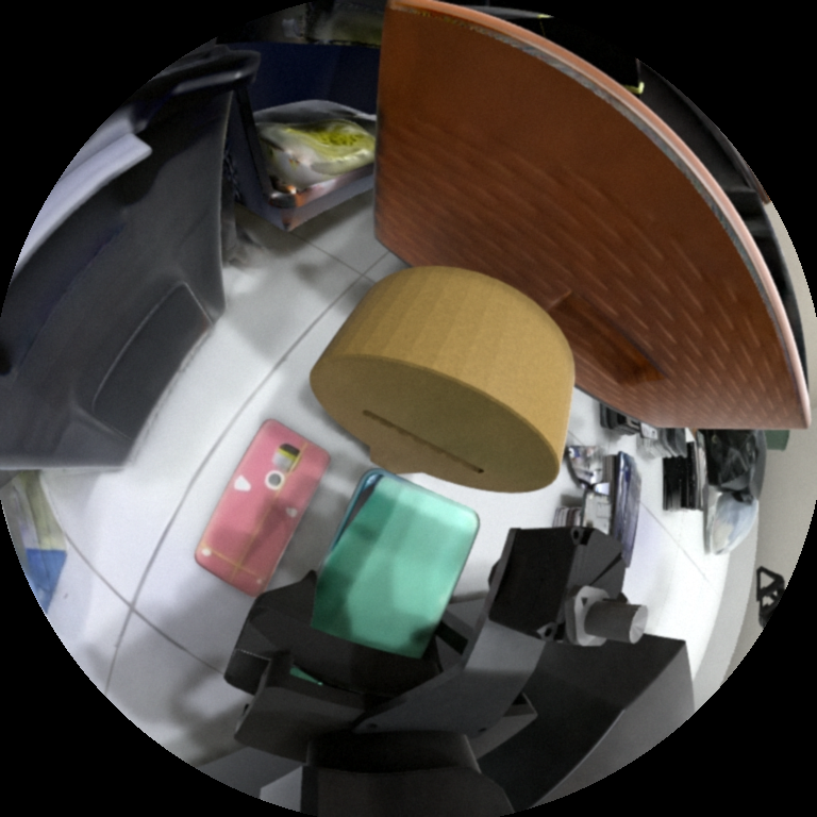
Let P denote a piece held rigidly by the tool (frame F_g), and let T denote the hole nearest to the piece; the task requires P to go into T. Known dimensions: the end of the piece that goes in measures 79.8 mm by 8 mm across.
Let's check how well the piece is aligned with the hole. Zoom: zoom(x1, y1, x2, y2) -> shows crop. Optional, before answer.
zoom(250, 290, 670, 710)
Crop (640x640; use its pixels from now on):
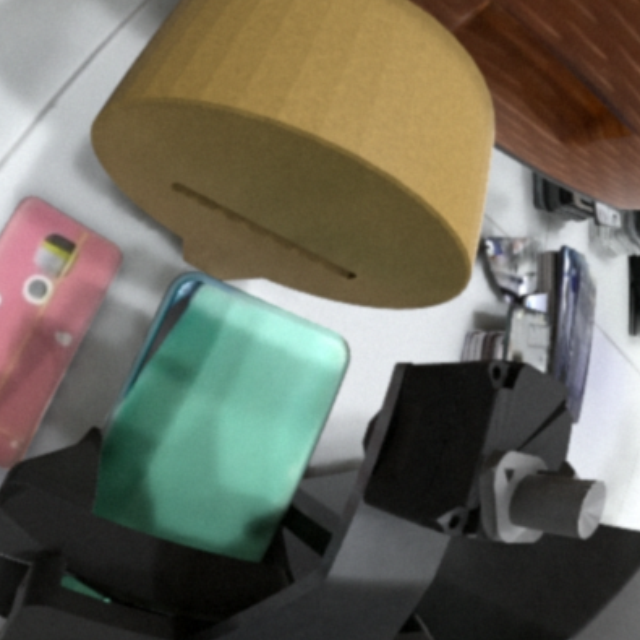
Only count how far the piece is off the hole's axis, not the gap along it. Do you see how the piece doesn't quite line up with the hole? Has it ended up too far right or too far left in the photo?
It's ended up too far right.
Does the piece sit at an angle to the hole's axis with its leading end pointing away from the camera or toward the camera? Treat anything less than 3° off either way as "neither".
neither
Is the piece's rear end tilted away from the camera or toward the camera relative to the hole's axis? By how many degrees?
away, 1°
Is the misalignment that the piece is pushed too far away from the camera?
Yes
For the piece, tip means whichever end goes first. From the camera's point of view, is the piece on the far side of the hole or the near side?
The far side
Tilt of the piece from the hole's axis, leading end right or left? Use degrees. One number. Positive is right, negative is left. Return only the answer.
0
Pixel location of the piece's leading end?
(272, 304)
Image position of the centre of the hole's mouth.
(267, 234)
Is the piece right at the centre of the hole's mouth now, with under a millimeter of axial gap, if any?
no
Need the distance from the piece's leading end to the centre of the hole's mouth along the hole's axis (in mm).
22.9 mm
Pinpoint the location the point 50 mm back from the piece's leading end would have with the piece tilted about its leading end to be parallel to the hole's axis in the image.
(221, 421)
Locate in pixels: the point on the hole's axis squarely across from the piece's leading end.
(244, 287)
